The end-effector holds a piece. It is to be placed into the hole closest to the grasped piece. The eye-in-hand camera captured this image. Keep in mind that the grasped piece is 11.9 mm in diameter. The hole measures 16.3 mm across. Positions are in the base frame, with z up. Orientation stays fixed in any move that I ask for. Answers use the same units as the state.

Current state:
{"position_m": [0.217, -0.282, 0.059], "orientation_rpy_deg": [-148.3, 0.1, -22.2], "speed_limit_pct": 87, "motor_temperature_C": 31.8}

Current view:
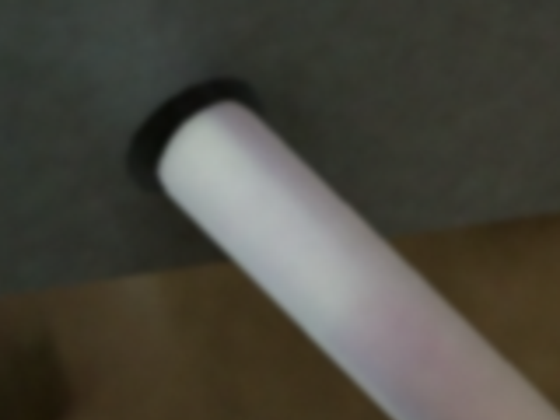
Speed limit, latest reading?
87%
